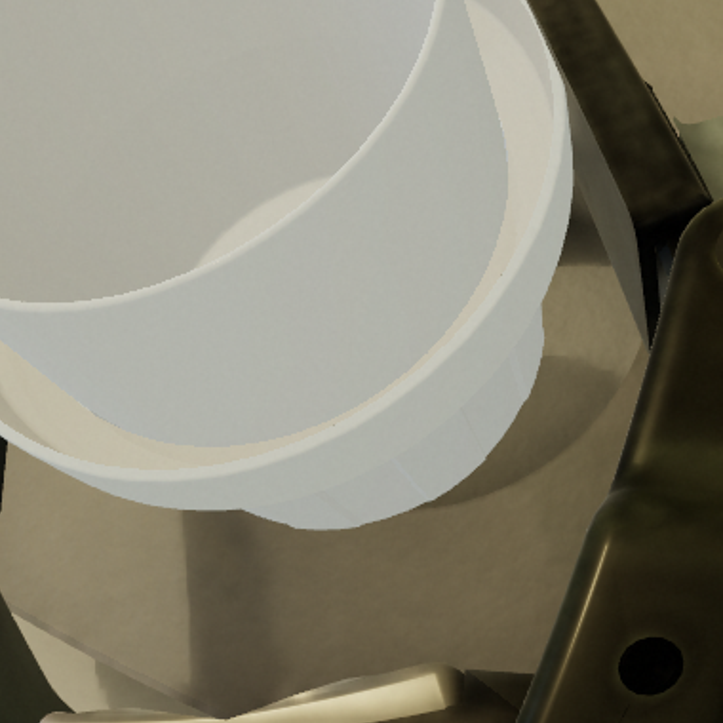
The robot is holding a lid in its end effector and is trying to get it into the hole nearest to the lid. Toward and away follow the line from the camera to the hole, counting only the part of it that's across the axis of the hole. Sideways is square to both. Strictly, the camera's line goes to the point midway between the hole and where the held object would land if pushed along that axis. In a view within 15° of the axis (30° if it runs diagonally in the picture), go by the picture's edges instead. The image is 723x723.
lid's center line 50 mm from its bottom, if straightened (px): (154, 128)
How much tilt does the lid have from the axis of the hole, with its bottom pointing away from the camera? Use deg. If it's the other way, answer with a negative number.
+4
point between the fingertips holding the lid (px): (236, 94)
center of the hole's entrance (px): (424, 288)
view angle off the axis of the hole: 34 deg
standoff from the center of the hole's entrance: 5.5 mm
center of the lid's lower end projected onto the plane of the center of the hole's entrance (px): (355, 350)
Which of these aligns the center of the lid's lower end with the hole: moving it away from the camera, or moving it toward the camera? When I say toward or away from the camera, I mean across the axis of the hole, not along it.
away
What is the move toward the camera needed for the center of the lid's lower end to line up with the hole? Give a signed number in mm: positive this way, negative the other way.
-0.8
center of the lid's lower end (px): (340, 334)
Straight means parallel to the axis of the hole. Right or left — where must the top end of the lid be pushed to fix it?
It must be pushed to the left.
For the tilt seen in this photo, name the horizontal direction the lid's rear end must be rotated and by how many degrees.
Left, 4°
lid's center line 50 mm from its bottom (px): (196, 123)
